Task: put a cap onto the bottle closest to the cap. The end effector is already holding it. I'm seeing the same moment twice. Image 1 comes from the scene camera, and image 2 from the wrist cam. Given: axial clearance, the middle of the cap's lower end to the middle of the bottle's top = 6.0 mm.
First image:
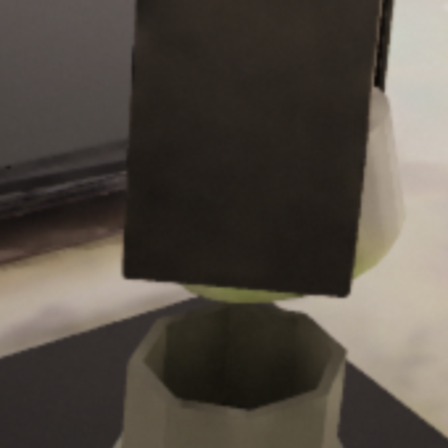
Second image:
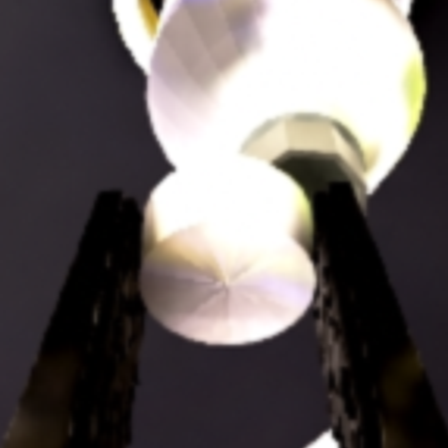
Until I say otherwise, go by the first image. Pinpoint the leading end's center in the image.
(284, 247)
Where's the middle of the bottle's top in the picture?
(241, 356)
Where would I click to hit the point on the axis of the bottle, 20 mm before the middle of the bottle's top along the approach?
(257, 190)
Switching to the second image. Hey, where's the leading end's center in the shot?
(228, 213)
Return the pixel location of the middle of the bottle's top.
(306, 204)
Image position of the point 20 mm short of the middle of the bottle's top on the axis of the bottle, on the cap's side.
(317, 268)
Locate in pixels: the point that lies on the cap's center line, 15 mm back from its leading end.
(227, 278)
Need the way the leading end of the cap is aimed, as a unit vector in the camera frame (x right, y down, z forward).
[-0.02, -0.52, 0.85]
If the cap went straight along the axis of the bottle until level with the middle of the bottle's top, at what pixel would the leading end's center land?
(228, 196)
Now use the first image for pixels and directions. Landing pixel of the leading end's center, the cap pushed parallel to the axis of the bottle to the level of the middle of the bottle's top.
(280, 293)
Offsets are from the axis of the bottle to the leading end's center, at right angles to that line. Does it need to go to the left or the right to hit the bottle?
left
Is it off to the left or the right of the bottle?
right
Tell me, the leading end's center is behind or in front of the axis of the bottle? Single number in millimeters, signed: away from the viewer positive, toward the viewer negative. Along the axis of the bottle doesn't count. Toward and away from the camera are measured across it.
13.9
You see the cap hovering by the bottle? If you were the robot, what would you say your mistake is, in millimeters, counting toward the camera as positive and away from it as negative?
-13.9 mm
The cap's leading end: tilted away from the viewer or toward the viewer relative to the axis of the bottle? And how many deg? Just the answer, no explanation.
toward, 2°
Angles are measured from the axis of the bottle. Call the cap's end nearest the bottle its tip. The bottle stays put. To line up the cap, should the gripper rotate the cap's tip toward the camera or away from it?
Rotate the tip 2° away from the camera.
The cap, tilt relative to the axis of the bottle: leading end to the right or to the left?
right
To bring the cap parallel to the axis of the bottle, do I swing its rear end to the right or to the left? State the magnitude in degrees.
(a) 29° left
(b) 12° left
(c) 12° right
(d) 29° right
c
